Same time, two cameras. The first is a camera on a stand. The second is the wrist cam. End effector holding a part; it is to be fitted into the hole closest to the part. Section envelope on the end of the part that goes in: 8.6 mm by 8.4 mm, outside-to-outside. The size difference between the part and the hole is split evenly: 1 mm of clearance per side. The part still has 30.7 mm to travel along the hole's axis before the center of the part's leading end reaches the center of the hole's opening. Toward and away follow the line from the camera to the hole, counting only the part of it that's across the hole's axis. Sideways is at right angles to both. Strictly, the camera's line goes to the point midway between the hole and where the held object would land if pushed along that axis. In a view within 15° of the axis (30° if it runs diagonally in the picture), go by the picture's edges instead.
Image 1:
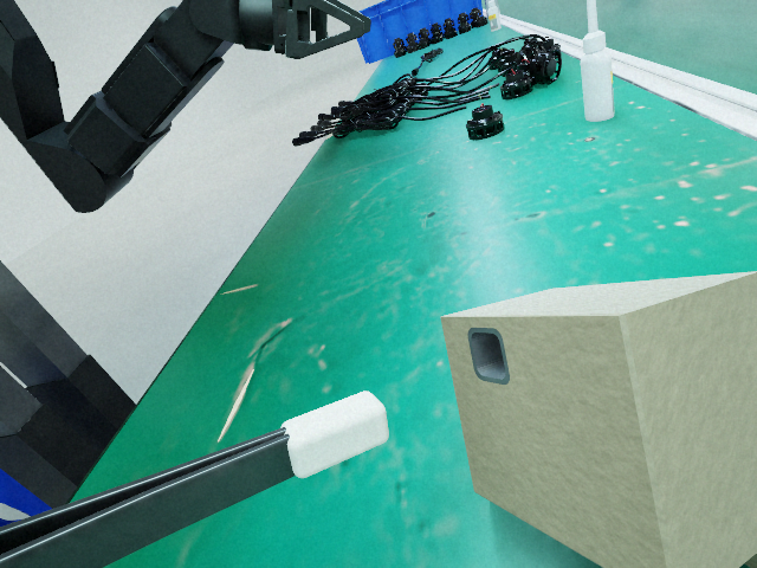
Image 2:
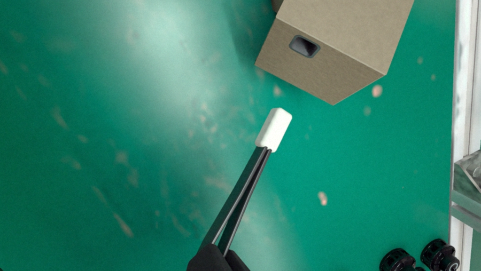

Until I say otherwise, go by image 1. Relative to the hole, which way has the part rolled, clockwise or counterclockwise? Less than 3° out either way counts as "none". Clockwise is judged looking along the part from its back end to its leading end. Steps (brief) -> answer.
Across its leading end, its midline runs from (377, 394) to (383, 431)
Matched to the hole, that would run from (375, 392) to (386, 434)
So it's rolled about 17° clockwise
Answer: Clockwise

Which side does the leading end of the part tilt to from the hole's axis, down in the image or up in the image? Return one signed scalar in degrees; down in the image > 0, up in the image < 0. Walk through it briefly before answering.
Leading end at (380, 413)
50 mm back along its center line: (88, 534)
If it were straight, that would be at (80, 515)
The difference has a component of 21.6 px down in the image
At about 7.14 px/mm, that's 21.6 / 7.14 = 3.0 mm
Its back end leans asin(3.0 / 50) = 3° that way, so its leading end points up in the image
Answer: -3

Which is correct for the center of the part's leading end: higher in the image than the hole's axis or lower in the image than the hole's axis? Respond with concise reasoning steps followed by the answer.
Leading end at (380, 413), hole at (487, 355)
Gap along the axis ≈ 30.7 mm
Pushed straight in, it lands at (501, 372)
Its miss has a component of 20.8 px down in the image
Scale that way ≈ 4.5 px/mm
Offset = 20.8 / 4.5 = 4.6 mm
Answer: Lower

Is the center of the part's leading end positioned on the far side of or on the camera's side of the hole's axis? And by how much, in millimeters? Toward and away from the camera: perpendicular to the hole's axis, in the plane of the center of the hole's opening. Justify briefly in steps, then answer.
Image 1: leading end at (380, 413), hole at (487, 355)
Image 2: leading end at (282, 111), hole at (304, 47)
Let g be the gap along the axis, d the offset away from image 1's camera, and s the offset downward in image 1
s ≈ 4.6 mm
In image 1 it looks 23.2 mm out along the axis: 0.81 g + 0.59 d - 0.02 s = 23.2
In image 2 it looks 3.3 mm across the axis (right is positive): -0.99 d + 0.15 s = 3.3
Solving: g = 30.7 mm, d = -2.6 mm
Answer: 2.6 mm to the camera's side

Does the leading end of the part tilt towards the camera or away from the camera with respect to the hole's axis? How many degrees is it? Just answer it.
3° towards

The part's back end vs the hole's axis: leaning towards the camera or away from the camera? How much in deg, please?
3° away
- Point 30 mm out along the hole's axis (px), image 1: (372, 391)
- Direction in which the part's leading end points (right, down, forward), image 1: [0.89, -0.25, 0.39]
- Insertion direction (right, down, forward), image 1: [0.89, -0.18, 0.42]
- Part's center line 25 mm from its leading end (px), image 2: (257, 161)
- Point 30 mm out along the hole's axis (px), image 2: (278, 103)
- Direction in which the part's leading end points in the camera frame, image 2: [0.46, -0.88, 0.15]
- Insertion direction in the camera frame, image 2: [0.42, -0.88, 0.21]
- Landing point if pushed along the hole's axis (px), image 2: (308, 54)
